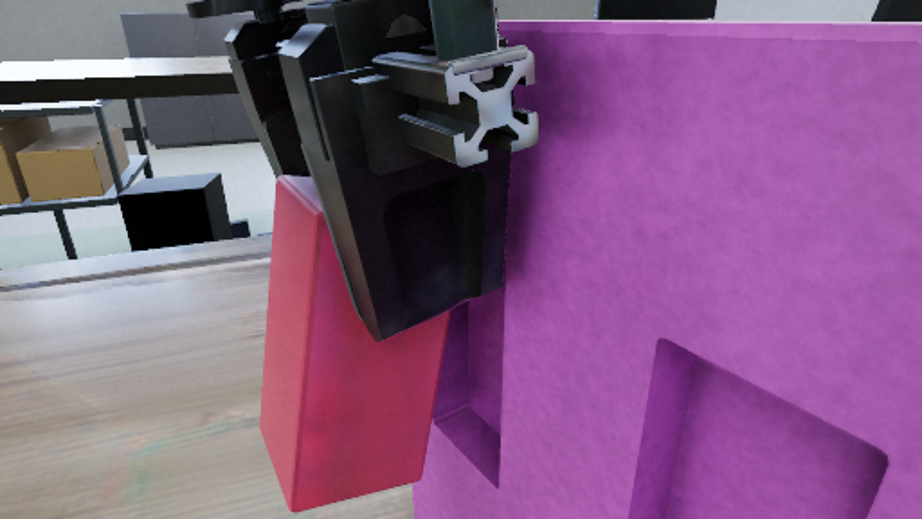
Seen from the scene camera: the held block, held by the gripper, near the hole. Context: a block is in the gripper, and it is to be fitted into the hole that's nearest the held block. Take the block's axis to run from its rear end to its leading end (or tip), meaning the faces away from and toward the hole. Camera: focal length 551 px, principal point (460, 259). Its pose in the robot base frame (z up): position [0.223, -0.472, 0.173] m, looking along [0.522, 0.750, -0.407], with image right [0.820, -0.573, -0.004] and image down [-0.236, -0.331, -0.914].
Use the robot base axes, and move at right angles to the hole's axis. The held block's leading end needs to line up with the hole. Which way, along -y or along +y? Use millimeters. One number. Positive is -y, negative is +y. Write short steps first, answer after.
Move toward the bottom of the picture ≈ 9.4 mm, along [0.00, -0.60, -0.80]
Move to the far side ≈ 2.8 mm, along [0.00, 0.80, -0.60]
y: 9.4 × -0.6 + 2.8 × 0.8 = -3.4 mm
Answer: 3.4
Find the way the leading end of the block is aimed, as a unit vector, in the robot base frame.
[0.98, -0.09, -0.20]
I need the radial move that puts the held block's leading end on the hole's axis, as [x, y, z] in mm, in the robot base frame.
[0.0, -3.4, -9.2]
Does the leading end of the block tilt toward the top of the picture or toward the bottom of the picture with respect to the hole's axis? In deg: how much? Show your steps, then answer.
Leading end at (414, 329)
20 mm back along its center line: (327, 337)
If it were straight, that would be at (330, 358)
The difference has a component of 20.9 px toward the top of the picture
At about 4.86 px/mm, that's 20.9 / 4.86 = 4.3 mm
Its rear end leans asin(4.3 / 20) = 12° that way, so its leading end points toward the bottom of the picture
Answer: 12° down
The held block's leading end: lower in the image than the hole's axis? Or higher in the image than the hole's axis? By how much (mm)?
9.4 mm higher
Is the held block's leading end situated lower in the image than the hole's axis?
no
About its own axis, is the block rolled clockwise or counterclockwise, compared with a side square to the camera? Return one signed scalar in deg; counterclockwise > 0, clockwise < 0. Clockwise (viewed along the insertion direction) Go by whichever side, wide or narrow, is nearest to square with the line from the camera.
-28
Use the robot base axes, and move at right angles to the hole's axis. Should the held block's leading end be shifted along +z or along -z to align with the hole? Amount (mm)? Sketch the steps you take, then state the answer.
Move toward the bottom of the picture ≈ 9.4 mm, along [0.00, -0.60, -0.80]
Move to the far side ≈ 2.8 mm, along [0.00, 0.80, -0.60]
z: 9.4 × -0.8 + 2.8 × -0.6 = -9.2 mm
Answer: 9.2 mm -z
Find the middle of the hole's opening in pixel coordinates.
(463, 354)
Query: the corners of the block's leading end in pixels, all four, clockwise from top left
(405, 182), (470, 217), (423, 482), (373, 409)
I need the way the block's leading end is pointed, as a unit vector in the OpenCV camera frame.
[0.85, -0.02, 0.53]
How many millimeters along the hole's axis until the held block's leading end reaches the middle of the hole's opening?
11.1 mm
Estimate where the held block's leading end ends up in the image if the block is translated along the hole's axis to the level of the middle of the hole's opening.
(454, 315)
